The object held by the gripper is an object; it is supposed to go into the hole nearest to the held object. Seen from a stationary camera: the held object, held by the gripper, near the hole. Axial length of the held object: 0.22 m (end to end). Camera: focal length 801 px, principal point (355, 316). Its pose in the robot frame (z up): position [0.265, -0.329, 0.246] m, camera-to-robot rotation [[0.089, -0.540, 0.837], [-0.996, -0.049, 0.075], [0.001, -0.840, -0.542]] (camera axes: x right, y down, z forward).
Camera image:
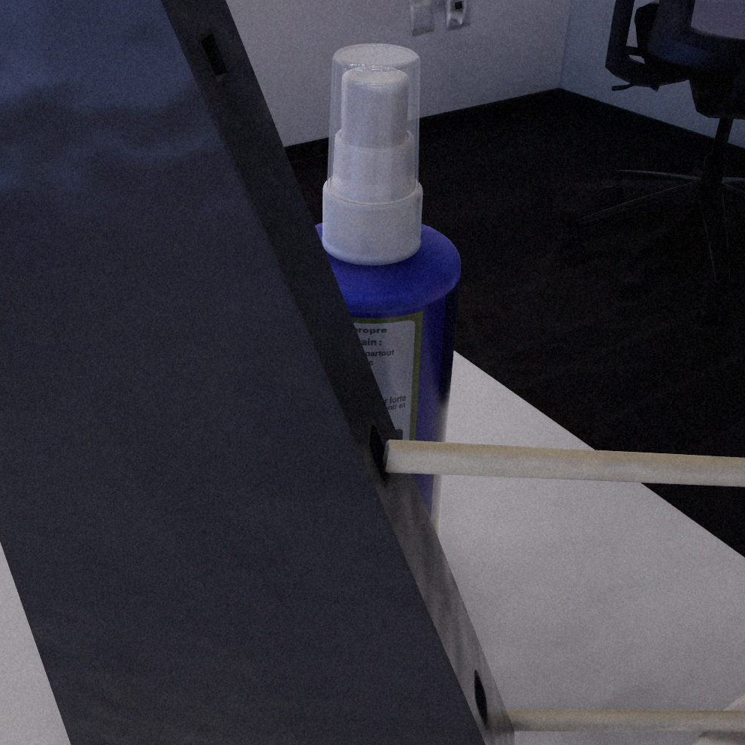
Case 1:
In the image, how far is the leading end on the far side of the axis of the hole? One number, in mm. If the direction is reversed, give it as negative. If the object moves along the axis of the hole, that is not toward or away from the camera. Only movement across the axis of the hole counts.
-2.7
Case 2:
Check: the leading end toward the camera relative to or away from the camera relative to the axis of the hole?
toward
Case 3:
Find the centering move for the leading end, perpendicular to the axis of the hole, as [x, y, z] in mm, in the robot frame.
[2.6, -0.4, -1.1]
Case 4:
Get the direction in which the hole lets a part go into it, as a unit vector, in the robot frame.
[0.00, 0.94, -0.33]
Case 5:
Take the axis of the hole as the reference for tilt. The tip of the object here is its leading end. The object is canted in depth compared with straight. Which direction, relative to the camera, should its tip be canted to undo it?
Away from the camera
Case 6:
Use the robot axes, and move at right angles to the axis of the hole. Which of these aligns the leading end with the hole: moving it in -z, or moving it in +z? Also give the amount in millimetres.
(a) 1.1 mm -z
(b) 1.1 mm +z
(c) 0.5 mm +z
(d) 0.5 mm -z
a
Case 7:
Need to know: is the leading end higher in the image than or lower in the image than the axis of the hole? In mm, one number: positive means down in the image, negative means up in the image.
0.8
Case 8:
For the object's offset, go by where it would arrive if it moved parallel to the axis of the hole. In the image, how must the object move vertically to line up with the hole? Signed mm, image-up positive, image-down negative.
+0.8 mm
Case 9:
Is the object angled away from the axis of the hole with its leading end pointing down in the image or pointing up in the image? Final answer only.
up
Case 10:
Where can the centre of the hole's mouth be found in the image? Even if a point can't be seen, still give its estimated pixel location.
(378, 452)
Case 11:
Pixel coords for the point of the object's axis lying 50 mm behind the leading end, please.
(654, 468)
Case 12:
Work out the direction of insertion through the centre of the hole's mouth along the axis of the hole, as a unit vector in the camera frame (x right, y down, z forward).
[-0.94, 0.23, 0.25]
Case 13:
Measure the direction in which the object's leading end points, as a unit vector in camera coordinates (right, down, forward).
[-0.99, -0.07, -0.14]
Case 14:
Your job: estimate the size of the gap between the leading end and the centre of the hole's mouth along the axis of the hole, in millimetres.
1.8 mm
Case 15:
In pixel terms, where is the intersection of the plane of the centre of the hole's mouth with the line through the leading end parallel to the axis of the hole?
(375, 457)
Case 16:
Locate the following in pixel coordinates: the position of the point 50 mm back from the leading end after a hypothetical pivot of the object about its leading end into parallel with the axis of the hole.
(686, 396)
